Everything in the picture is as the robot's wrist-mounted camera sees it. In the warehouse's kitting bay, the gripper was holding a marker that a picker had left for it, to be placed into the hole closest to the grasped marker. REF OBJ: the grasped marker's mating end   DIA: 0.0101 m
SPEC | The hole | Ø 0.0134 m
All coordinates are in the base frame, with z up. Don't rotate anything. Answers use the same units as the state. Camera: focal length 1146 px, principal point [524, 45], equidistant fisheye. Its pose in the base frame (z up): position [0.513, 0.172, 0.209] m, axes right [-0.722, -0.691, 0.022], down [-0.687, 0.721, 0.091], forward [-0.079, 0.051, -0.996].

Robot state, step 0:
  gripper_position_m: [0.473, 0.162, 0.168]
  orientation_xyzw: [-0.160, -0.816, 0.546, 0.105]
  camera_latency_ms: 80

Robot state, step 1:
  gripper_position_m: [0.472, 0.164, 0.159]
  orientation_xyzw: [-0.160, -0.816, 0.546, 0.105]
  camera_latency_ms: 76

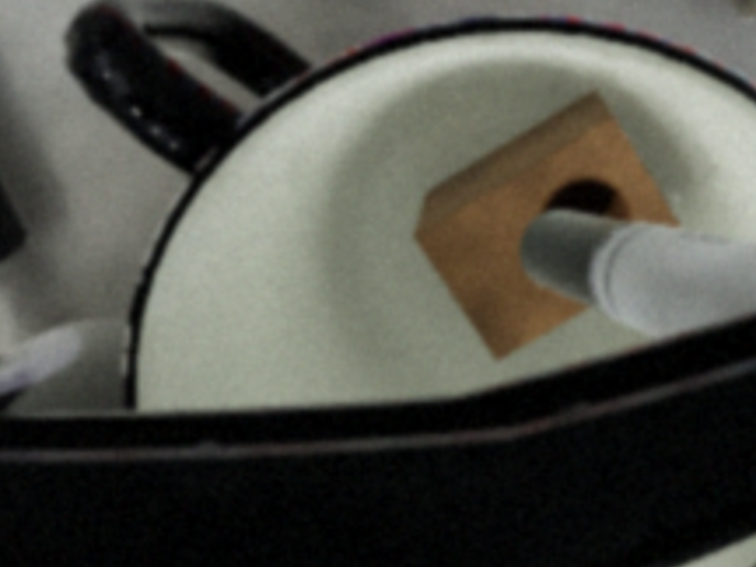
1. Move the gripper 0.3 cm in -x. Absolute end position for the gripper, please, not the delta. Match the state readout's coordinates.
[0.469, 0.164, 0.159]
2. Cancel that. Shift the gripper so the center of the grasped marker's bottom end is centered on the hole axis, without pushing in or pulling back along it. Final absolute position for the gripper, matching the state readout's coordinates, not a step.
[0.465, 0.163, 0.159]
